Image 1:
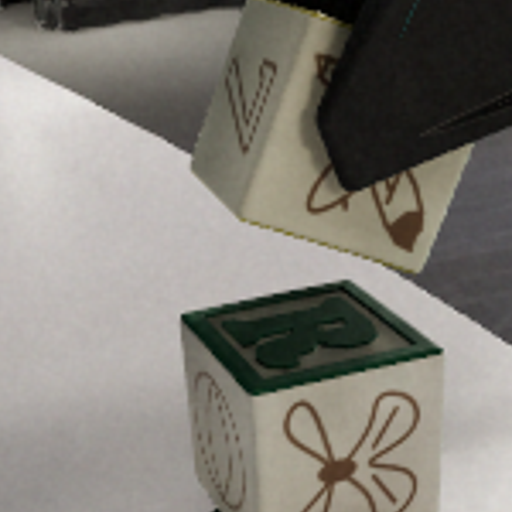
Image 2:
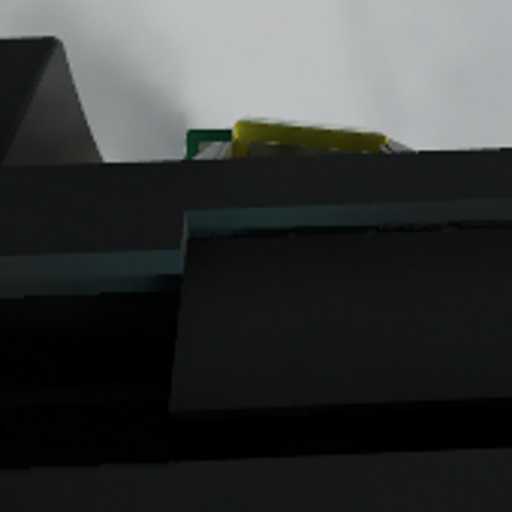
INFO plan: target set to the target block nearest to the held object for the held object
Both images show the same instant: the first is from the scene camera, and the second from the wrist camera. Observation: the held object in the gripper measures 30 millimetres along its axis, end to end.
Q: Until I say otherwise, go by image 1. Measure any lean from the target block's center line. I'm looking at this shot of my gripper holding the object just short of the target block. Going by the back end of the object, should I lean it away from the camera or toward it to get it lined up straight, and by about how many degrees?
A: Toward the camera, 9°
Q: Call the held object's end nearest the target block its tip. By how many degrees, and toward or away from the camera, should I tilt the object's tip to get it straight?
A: 9 degrees, away from the camera.
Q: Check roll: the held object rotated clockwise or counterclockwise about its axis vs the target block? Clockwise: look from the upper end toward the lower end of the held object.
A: Clockwise
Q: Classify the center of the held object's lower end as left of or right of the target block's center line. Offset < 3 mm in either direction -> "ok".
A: ok
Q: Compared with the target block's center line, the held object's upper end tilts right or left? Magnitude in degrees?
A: Right, 23°
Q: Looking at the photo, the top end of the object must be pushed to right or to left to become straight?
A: left
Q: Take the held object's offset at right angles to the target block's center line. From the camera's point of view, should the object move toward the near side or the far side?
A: Toward the near side.
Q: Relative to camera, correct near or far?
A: Near
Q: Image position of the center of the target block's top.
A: [306, 328]
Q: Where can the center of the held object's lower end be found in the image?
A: [298, 220]
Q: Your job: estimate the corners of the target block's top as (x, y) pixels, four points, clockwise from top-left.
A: [175, 311], [352, 275], [450, 349], [249, 394]
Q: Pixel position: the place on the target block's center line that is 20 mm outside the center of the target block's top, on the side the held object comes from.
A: [300, 196]
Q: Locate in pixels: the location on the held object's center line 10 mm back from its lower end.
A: [321, 159]
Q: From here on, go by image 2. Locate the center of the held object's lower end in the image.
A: [301, 195]
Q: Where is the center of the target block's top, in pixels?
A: [245, 191]
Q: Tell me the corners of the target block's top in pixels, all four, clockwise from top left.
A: [185, 126], [306, 125], [312, 264], [174, 266]
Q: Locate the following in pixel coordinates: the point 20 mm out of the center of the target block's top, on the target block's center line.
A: [244, 158]
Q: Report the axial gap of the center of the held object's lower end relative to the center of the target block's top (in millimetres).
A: 11.8 mm
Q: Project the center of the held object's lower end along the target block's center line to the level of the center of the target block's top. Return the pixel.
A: [299, 214]
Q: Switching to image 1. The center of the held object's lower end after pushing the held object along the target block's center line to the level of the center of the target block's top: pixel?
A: [302, 291]
